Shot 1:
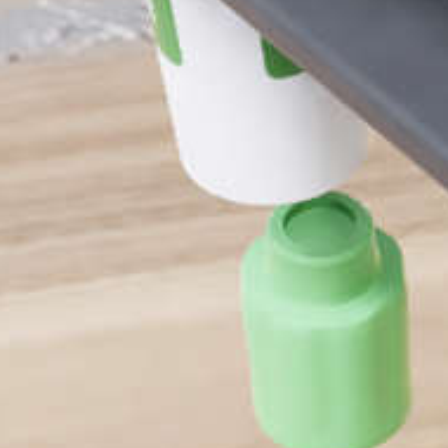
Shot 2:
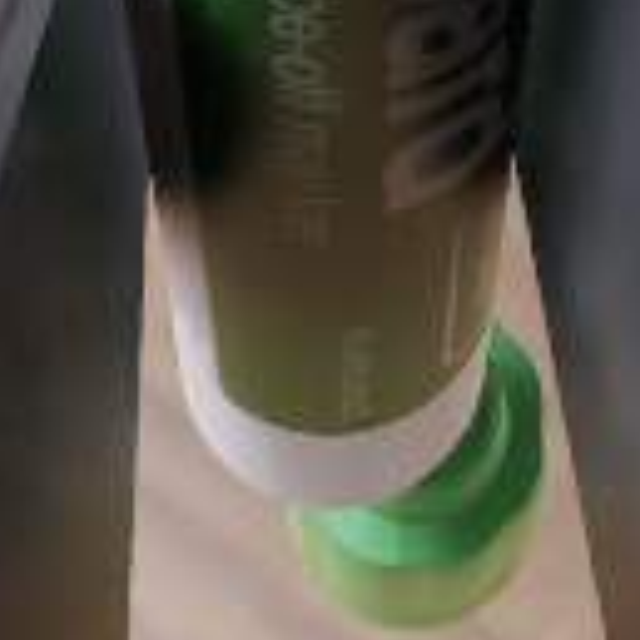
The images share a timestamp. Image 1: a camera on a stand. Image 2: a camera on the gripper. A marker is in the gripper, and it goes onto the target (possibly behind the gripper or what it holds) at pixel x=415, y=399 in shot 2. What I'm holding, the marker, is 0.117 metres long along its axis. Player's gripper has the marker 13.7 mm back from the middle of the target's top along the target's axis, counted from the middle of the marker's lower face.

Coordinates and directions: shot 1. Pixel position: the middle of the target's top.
[319, 223]
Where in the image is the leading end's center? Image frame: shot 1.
[277, 147]
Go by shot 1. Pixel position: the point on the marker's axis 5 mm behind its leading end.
[270, 104]
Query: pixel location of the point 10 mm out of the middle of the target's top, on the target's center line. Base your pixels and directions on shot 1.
[313, 148]
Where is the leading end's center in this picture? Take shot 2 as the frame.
[334, 348]
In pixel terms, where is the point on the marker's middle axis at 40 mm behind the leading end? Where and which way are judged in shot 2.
[330, 60]
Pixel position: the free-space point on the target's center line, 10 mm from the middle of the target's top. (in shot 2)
[416, 359]
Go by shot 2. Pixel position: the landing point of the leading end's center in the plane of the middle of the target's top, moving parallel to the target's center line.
[338, 403]
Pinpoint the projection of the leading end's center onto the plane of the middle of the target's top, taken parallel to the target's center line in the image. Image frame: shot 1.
[288, 250]
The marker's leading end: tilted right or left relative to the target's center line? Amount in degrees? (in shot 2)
left, 1°
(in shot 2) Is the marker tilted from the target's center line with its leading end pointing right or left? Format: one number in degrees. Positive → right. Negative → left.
-1
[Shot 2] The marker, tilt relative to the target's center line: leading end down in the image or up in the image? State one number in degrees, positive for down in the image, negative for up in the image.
5
